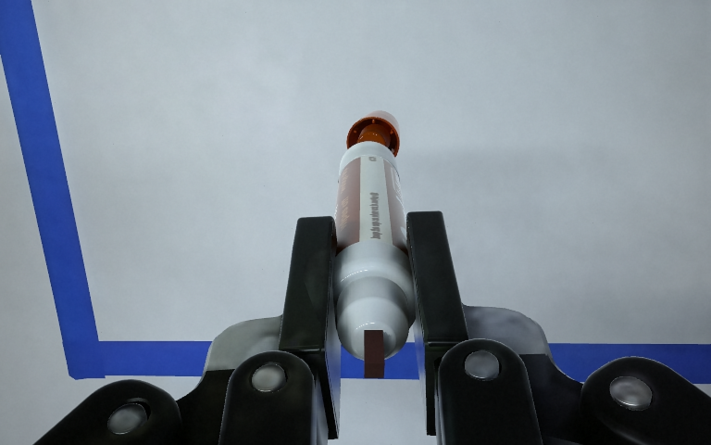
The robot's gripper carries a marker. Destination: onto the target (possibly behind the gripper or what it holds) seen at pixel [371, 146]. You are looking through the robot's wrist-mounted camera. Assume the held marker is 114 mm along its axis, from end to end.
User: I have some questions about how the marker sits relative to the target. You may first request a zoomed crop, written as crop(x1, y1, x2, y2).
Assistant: crop(310, 110, 420, 220)
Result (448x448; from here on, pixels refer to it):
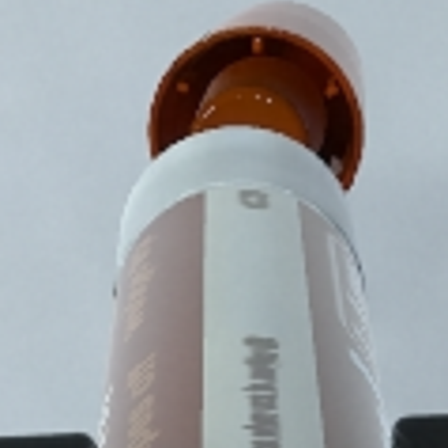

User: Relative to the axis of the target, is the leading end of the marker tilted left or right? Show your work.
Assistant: Leading end at (237, 241)
30 mm back along its center line: (240, 366)
If it were straight, that would be at (182, 355)
The difference has a component of 57.9 px right
At about 15.39 px/mm, that's 57.9 / 15.39 = 3.8 mm
Its tail end leans asin(3.8 / 30) = 7° that way, so its leading end points left
So: left

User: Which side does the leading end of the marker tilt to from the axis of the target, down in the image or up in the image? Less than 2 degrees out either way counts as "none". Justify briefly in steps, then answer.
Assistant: Leading end at (237, 241)
30 mm back along its center line: (240, 366)
If it were straight, that would be at (182, 355)
The difference has a component of 9.4 px down in the image
At about 14.99 px/mm, that's 9.4 / 14.99 = 0.6 mm
Its tail end leans asin(0.6 / 30) = 1° that way, so its leading end points up in the image
So: none

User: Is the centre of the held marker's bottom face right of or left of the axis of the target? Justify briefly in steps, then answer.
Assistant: Leading end at (237, 241), target at (247, 148)
Gap along the axis ≈ 21.6 mm
Pushed straight on, it lands at (268, 176)
Its miss has a component of 21.0 px right
Scale that way ≈ 12.16 px/mm
Offset = 21.0 / 12.16 = 1.7 mm
So: right

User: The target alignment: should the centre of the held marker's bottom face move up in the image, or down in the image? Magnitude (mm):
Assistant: up, 2.3 mm

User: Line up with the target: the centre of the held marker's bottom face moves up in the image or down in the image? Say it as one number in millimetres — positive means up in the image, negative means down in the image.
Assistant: 2.3
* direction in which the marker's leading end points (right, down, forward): [0.01, -0.34, 0.94]
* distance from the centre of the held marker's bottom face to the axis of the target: 2.8 mm
